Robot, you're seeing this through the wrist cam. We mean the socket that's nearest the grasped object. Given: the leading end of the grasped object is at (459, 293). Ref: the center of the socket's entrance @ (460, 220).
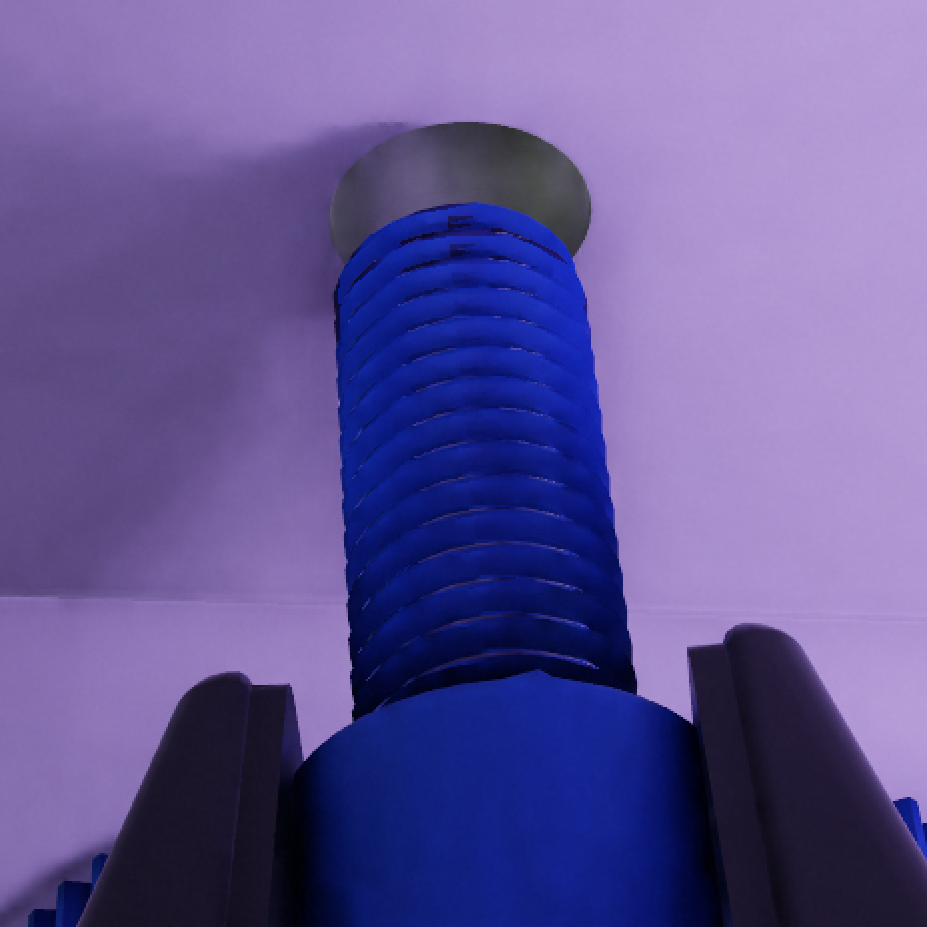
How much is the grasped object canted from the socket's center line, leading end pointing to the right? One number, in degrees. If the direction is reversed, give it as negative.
-0.4
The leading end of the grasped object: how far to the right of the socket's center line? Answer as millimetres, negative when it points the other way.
-0.2
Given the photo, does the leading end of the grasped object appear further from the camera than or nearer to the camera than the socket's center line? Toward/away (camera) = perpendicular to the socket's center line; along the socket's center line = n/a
nearer
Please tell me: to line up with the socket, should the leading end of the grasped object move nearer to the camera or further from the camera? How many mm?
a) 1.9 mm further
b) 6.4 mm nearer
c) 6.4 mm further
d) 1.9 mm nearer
a
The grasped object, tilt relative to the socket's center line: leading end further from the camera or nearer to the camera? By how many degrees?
further, 0.6 degrees
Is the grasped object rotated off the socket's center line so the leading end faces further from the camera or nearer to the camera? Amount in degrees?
further, 0.6 degrees
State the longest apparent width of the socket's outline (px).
258 px
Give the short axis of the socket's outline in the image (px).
180 px
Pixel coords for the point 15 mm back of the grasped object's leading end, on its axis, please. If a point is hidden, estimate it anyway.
(492, 658)
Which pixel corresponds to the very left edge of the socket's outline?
(331, 231)
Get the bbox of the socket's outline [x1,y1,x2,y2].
[331, 126, 588, 307]
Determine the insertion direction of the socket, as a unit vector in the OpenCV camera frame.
[-0.08, -0.70, 0.71]
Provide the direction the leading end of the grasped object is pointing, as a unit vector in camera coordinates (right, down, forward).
[-0.08, -0.69, 0.72]
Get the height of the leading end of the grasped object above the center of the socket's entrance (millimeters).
5.3 mm
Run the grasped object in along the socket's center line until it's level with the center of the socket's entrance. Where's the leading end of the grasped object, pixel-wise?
(450, 182)
